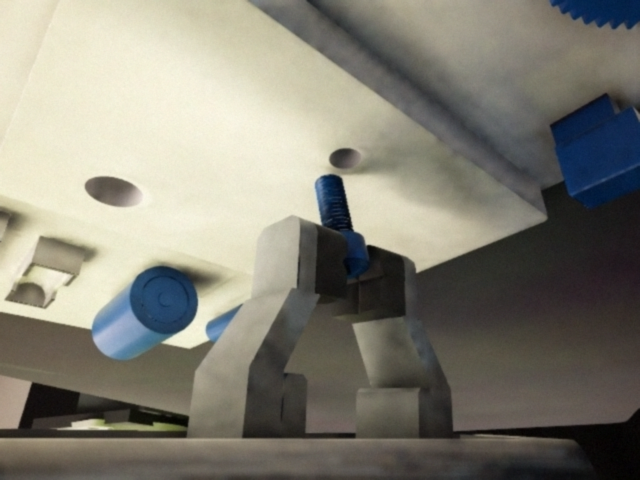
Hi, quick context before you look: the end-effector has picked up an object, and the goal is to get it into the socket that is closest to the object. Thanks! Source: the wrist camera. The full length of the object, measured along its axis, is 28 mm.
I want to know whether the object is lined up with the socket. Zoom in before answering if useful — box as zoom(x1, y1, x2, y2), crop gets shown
zoom(250, 90, 400, 240)
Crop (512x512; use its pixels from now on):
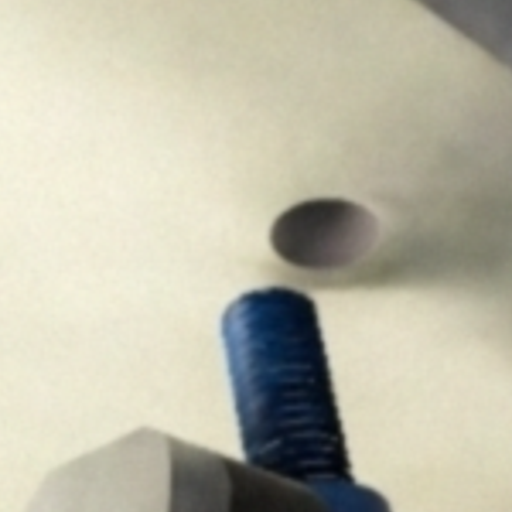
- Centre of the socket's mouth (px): [326, 236]
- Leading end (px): [267, 314]
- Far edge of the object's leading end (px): [269, 343]
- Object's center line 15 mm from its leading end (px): [298, 467]
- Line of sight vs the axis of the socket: 51°
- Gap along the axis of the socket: 0.52 cm
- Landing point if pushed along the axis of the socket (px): [267, 263]

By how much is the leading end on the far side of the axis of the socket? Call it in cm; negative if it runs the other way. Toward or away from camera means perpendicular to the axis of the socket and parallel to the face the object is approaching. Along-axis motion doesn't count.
0.34

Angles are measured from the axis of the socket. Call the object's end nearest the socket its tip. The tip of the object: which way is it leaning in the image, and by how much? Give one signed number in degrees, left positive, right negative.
8°
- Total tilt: 9°
